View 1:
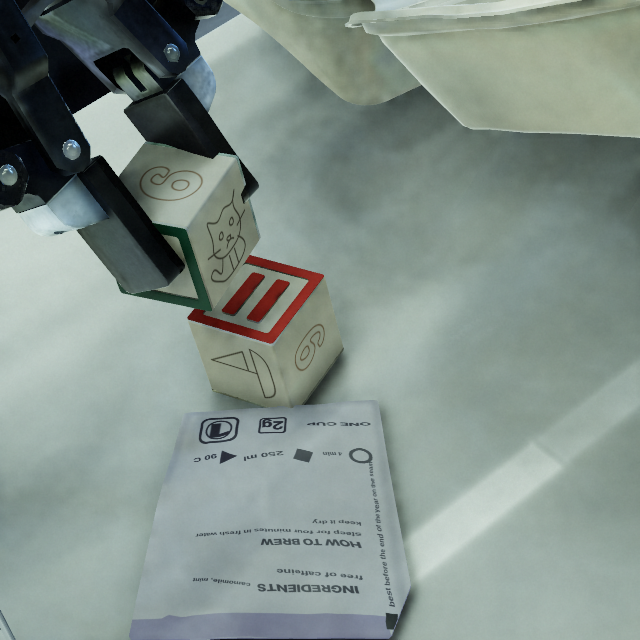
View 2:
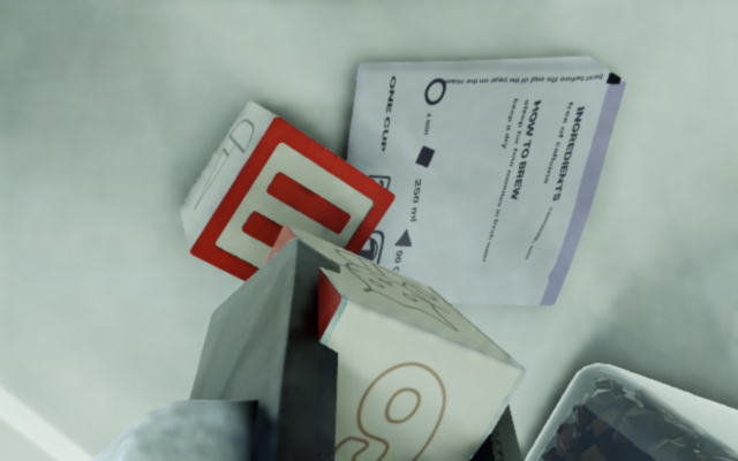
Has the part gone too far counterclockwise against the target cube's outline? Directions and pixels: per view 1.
Yes
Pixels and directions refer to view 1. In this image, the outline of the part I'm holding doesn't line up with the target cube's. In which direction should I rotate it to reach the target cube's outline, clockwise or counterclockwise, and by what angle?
Clockwise, 5.6°.
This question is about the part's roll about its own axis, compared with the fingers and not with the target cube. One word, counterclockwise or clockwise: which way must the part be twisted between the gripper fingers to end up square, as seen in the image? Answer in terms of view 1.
clockwise
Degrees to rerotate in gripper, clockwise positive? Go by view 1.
+8.5°
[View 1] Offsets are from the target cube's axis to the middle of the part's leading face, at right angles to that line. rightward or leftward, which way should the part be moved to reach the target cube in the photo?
rightward
